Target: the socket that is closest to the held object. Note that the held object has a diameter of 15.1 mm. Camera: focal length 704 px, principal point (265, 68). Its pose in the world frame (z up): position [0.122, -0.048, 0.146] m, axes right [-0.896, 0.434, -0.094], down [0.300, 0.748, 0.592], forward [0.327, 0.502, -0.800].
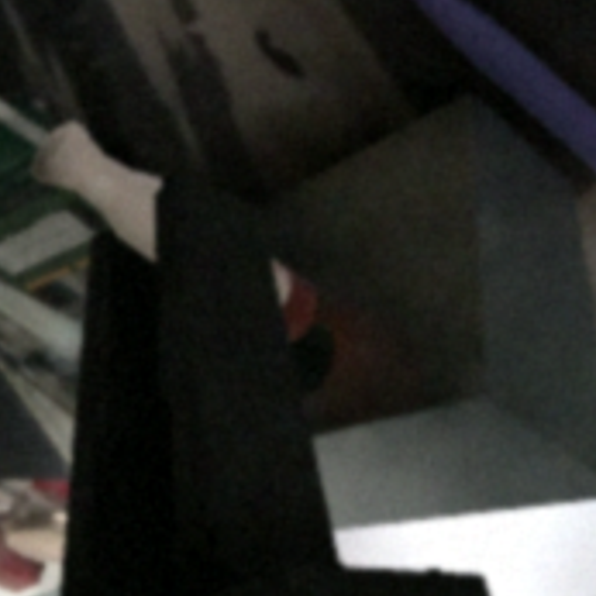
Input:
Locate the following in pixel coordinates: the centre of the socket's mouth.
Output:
(305, 360)

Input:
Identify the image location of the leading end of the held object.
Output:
(298, 316)

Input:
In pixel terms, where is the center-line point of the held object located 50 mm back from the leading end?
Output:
(122, 194)

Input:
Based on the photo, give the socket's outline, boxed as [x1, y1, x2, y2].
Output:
[278, 323, 334, 401]

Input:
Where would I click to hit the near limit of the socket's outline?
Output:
(326, 375)

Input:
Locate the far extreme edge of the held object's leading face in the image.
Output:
(282, 307)

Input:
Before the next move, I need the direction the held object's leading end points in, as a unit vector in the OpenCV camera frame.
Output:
[0.73, 0.61, 0.33]

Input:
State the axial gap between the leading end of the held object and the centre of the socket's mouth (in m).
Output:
0.0039 m

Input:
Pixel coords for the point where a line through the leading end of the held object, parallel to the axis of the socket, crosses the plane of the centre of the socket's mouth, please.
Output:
(310, 324)

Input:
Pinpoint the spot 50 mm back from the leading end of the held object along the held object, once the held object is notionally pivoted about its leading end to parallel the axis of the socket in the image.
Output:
(119, 200)

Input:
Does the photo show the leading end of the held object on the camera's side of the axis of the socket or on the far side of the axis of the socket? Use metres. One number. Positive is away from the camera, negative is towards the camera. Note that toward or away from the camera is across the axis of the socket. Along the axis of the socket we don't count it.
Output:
0.0051

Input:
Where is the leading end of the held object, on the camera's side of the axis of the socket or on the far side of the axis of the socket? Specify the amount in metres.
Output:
Far side, 0.0051 m

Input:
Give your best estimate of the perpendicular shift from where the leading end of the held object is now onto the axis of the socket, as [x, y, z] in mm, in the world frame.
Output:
[0.7, 0.3, 8.7]

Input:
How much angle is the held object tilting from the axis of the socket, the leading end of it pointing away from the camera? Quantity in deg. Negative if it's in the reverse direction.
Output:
-1

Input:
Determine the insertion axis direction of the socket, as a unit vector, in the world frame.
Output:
[-0.36, 0.93, 0.00]

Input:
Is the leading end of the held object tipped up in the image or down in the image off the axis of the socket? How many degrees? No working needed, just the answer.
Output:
Down, 1°
